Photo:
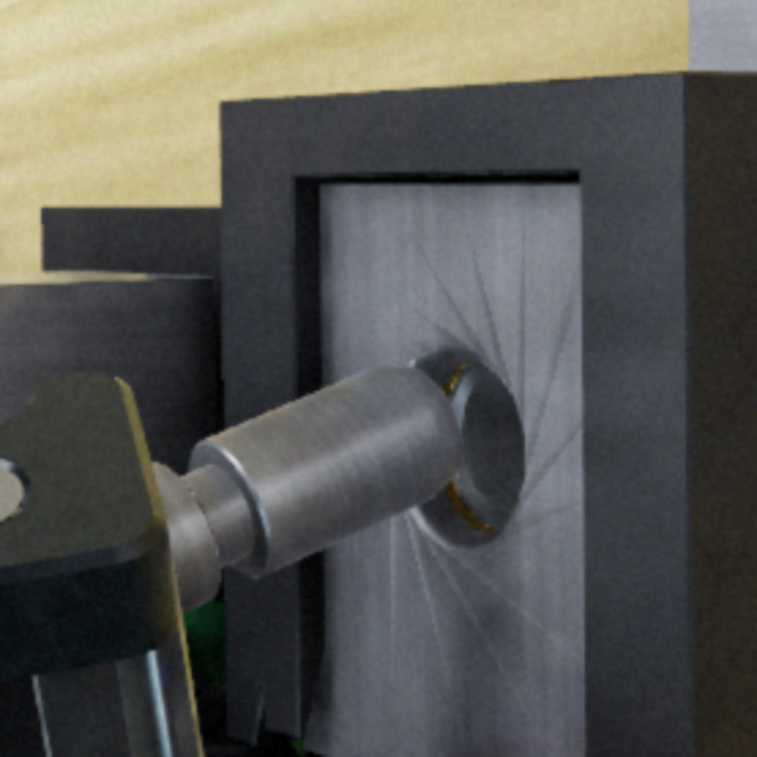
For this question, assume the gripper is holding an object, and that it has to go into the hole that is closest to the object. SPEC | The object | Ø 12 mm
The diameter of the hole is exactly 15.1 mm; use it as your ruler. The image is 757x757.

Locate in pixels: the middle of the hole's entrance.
(455, 447)

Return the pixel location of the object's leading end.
(428, 421)

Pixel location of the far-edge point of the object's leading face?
(394, 421)

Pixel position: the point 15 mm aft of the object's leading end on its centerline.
(281, 486)

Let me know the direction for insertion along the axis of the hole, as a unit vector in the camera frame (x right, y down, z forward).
[0.86, -0.03, 0.52]

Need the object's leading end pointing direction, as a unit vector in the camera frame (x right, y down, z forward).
[0.86, -0.33, 0.39]

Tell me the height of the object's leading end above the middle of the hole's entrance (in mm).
2

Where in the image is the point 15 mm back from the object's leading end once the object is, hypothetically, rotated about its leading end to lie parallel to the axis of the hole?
(284, 432)

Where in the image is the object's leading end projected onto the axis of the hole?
(434, 449)

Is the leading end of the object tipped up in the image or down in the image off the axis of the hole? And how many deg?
17 degrees up

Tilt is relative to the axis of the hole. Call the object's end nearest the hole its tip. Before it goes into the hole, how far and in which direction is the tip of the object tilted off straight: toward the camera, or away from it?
9° toward the camera
